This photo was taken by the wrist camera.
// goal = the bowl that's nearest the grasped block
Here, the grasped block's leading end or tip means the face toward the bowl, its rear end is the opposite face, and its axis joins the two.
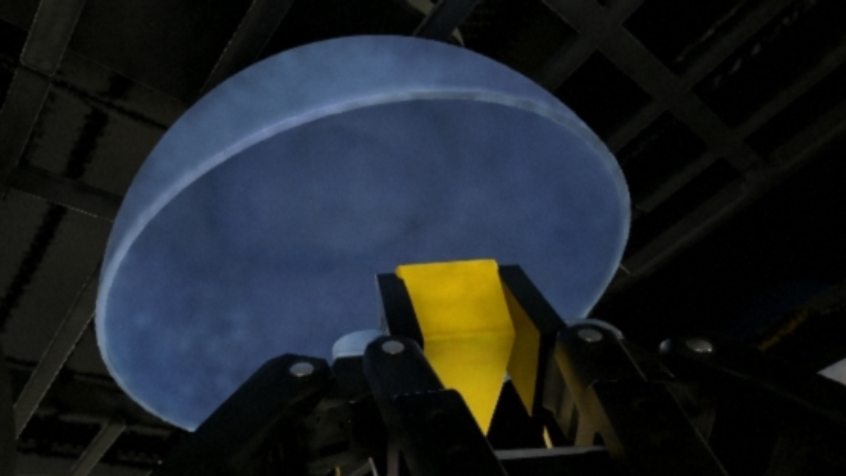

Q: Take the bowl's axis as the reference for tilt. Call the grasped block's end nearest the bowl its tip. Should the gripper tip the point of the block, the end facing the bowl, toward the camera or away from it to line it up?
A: Toward the camera

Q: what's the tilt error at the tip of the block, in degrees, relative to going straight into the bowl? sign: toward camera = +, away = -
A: -5°

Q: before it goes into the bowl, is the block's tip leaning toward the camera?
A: no

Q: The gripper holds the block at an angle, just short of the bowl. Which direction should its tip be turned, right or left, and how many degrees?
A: Left, 6 degrees

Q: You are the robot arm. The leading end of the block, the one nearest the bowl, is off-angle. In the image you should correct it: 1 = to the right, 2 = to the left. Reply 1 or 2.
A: 2

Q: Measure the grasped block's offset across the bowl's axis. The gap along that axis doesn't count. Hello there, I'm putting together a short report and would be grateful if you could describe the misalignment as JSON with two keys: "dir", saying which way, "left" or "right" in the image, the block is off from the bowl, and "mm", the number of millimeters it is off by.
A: {"dir": "right", "mm": 15}
